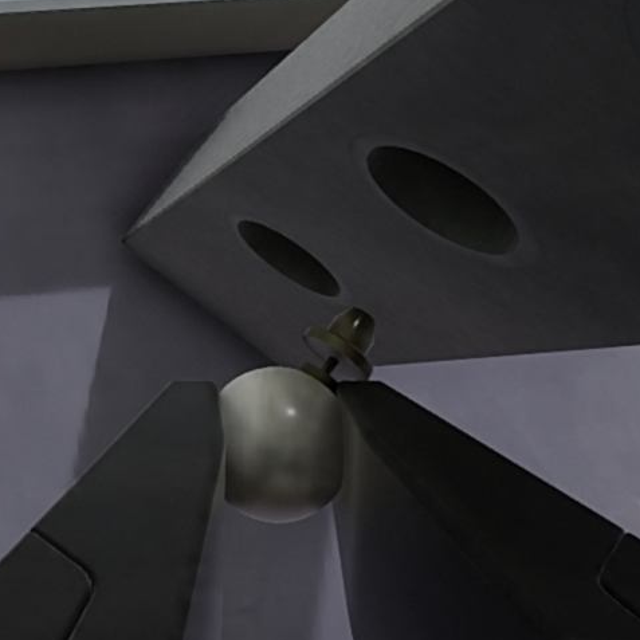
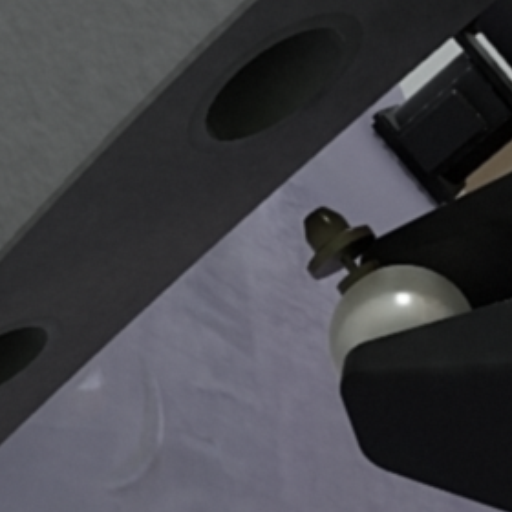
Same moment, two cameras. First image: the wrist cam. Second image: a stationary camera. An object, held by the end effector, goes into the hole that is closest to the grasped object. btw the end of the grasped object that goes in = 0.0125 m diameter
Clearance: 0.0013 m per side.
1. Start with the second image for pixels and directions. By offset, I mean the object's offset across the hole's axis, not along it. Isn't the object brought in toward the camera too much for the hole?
No
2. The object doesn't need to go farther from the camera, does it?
No, it doesn't.
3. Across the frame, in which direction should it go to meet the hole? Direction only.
right
